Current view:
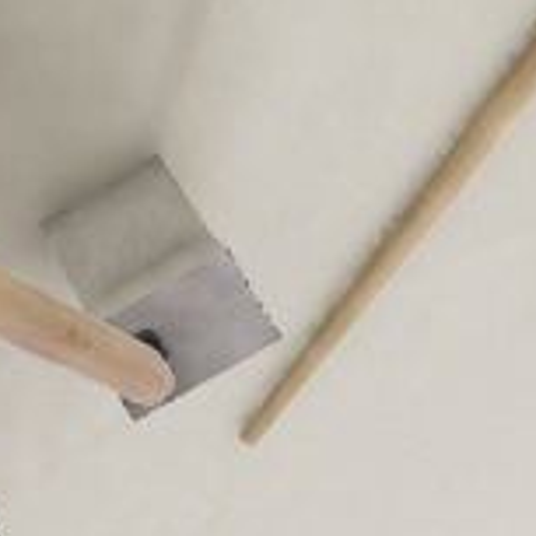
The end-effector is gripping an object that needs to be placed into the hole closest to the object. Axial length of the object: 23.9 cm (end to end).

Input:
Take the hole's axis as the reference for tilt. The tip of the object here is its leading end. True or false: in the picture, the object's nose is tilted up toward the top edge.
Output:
False
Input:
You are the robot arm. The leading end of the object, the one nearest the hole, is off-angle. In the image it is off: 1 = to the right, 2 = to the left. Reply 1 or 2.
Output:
1
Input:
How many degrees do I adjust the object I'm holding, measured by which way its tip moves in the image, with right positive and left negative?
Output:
-21°
